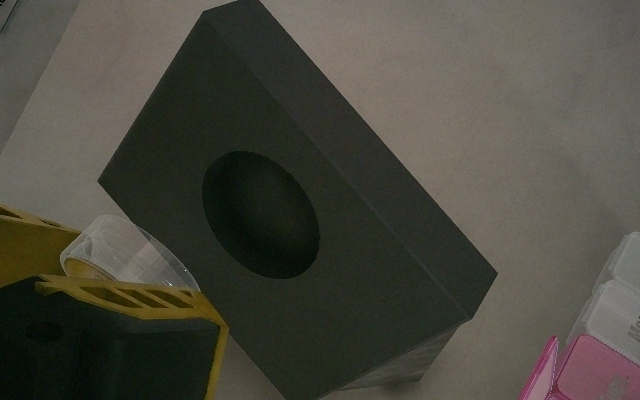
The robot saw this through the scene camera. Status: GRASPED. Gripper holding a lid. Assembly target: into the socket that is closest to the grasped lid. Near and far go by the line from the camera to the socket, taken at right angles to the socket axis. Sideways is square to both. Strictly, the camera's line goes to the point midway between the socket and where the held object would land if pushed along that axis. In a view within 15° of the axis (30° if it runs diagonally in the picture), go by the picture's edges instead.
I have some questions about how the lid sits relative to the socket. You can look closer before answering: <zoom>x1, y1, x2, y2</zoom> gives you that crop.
<zoom>60, 0, 430, 370</zoom>
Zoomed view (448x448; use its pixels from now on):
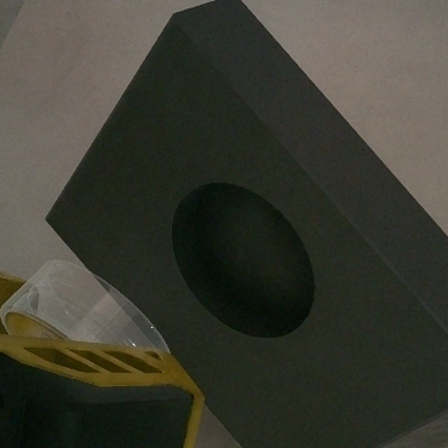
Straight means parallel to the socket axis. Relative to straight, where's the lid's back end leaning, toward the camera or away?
It's leaning away from the camera.
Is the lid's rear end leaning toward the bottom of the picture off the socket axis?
yes
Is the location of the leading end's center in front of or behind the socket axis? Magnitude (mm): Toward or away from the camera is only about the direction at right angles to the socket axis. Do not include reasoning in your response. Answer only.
31 mm behind
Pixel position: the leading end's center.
(107, 318)
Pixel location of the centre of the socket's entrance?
(239, 263)
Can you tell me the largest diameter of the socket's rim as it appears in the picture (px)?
173
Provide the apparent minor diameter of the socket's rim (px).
119
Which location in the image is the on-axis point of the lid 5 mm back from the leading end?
(93, 333)
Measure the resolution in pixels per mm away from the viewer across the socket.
3.0
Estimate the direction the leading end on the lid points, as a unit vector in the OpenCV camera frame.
[0.52, -0.67, 0.53]
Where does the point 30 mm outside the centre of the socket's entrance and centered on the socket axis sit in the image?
(152, 330)
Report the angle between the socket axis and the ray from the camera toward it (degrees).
47
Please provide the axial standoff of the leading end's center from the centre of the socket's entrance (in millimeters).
16
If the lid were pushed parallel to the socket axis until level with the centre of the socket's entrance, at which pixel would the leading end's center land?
(152, 287)
